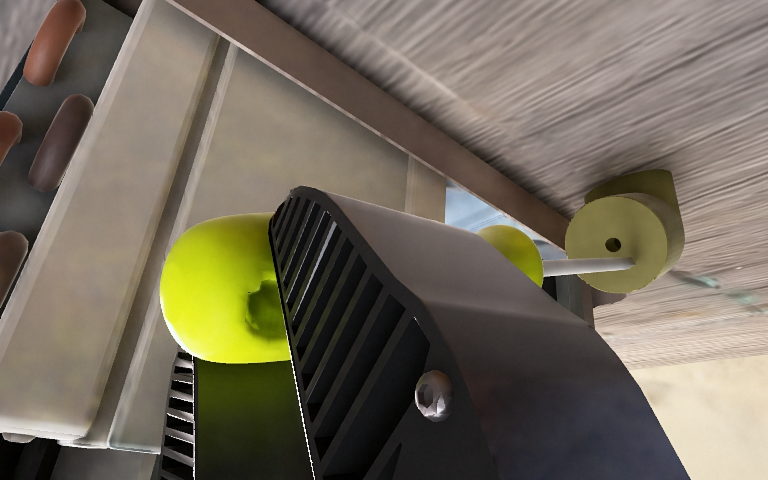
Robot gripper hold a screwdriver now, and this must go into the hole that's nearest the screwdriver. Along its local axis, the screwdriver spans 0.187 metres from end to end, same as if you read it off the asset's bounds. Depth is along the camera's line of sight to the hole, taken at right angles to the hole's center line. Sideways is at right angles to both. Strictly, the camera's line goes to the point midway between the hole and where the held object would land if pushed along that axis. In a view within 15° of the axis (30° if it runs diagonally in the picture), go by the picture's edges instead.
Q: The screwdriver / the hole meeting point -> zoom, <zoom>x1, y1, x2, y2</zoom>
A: <zoom>580, 220, 680, 320</zoom>
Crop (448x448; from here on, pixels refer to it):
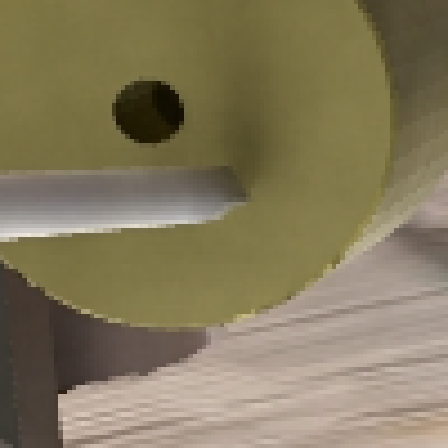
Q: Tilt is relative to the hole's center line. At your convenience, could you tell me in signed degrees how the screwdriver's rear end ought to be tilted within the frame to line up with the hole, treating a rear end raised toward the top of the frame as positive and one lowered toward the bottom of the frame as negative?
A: -7.5°
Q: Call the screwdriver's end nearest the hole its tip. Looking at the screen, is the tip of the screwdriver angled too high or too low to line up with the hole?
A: Too low
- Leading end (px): [239, 191]
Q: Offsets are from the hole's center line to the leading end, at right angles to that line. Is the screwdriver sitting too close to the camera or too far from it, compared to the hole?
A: Too close
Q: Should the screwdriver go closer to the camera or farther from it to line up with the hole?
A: Farther
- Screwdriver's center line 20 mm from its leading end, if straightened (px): [171, 225]
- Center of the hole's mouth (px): [148, 112]
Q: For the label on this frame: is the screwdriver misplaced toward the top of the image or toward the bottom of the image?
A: Bottom
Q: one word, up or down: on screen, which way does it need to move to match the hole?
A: up
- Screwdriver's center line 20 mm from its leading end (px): [156, 197]
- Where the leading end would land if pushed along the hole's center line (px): [241, 190]
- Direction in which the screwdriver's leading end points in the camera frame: [0.71, 0.01, 0.71]
